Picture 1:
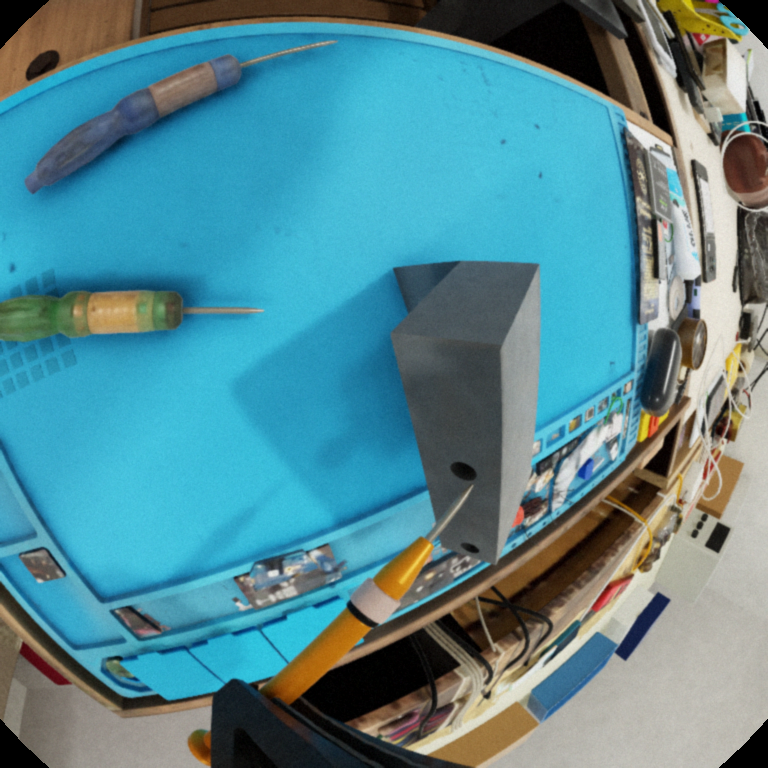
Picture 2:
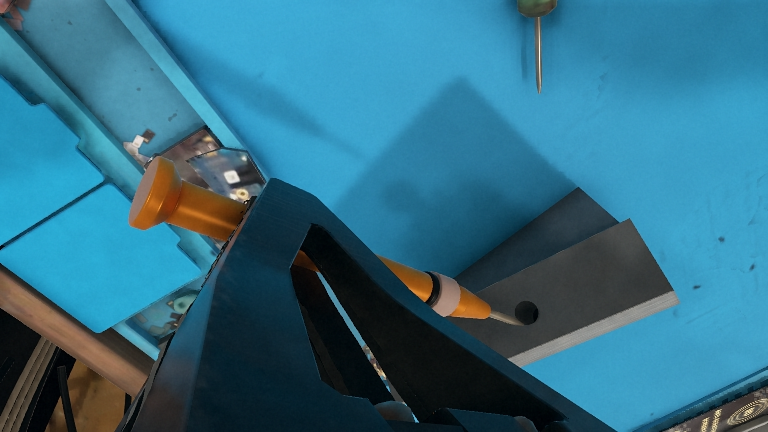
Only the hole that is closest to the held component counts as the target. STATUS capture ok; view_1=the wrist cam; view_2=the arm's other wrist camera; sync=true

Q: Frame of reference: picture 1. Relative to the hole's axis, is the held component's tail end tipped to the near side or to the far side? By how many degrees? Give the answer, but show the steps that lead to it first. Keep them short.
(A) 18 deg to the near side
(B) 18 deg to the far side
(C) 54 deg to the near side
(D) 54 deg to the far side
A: If it were straight, the held component would be seen about 58° from end-on
It's seen about 76° from end-on
Its tail end leans 76 - 58 = 18° to the far side, so its leading end points to the near side
So: B
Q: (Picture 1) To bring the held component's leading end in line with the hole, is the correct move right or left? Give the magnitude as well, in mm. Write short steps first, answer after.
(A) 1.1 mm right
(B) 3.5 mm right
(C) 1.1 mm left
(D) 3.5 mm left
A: Leading end at [472, 484], hole at [463, 471]
Gap along the axis ≈ 1.8 mm
Pushed straight in, it lands at [474, 479]
Its miss has a component of 13.7 px right
Scale that way ≈ 3.86 px/mm
Offset = 13.7 / 3.86 = 3.5 mm
So: D
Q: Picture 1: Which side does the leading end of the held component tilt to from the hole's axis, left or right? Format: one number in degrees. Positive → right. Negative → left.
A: 11
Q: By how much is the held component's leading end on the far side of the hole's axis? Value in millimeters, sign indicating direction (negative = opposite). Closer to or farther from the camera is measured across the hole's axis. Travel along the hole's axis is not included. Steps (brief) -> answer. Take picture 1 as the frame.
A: Picture 1: leading end at [472, 484], hole at [463, 471]
Picture 2: leading end at [522, 324], hole at [526, 312]
Let g be the gap along the axis, d the offset away from picture 1's camera, and s the offset to the right in picture 1
s ≈ 3.5 mm
In picture 1 it looks 2.0 mm out along the axis: 0.84 g + 0.54 d - 0.01 s = 2.0
In picture 2 it looks 0.4 mm out along the axis: 0.29 g + 0.91 d - 0.29 s = 0.4
Solving: g = 1.8 mm, d = 1.0 mm
So: 1.0
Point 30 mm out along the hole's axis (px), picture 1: [407, 573]
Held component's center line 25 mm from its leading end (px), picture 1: [409, 562]
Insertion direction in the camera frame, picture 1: [0.50, -0.61, 0.61]
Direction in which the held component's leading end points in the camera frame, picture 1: [0.65, -0.70, 0.31]
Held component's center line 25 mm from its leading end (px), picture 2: [468, 305]
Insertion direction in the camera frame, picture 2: [0.53, 0.23, 0.81]
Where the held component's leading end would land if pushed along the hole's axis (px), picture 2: [524, 324]
